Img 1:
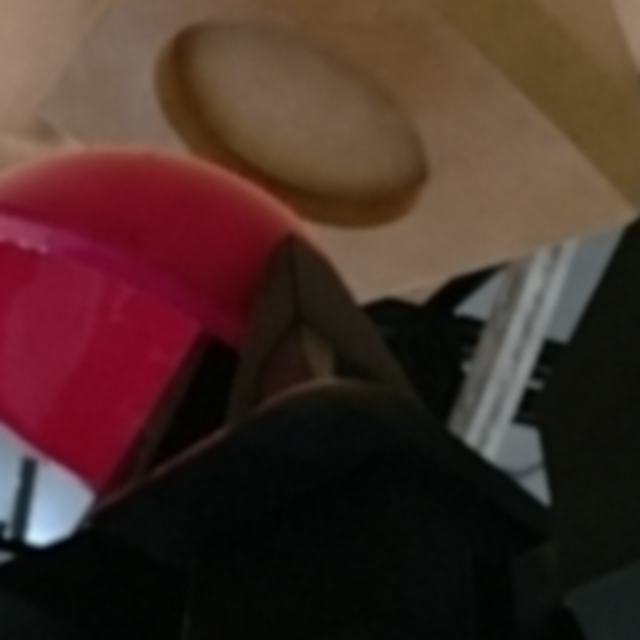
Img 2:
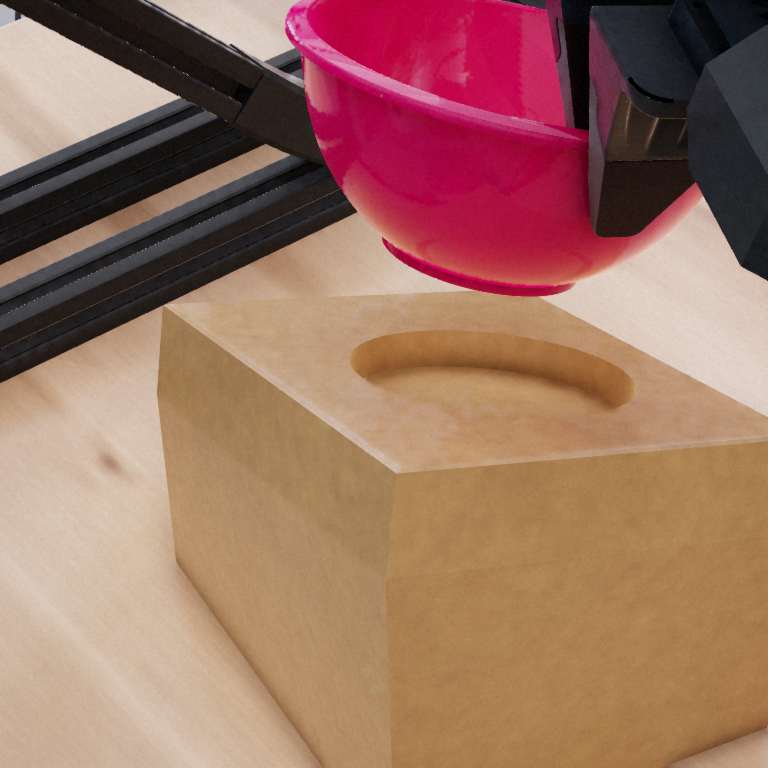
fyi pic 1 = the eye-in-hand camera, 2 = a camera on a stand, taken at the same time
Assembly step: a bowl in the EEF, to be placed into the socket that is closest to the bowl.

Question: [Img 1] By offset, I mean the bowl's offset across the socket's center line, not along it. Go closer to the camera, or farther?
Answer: Closer.

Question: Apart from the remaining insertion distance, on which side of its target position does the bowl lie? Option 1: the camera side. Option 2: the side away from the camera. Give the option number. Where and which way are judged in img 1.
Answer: 2

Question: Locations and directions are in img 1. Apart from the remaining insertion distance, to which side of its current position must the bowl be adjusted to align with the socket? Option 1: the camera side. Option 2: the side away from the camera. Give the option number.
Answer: 1

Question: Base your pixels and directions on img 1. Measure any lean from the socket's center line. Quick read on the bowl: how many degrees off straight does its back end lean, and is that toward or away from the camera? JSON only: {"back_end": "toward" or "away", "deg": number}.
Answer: {"back_end": "toward", "deg": 8.5}

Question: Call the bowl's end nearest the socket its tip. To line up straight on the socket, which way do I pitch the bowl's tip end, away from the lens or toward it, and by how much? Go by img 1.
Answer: Toward the lens, 8.5°

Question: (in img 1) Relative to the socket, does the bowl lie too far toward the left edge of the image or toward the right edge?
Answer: It lies too far toward the left edge.

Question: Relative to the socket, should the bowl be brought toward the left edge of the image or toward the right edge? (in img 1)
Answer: It should be brought toward the right edge.

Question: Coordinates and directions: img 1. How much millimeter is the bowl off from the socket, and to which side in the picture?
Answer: 1 mm to the left
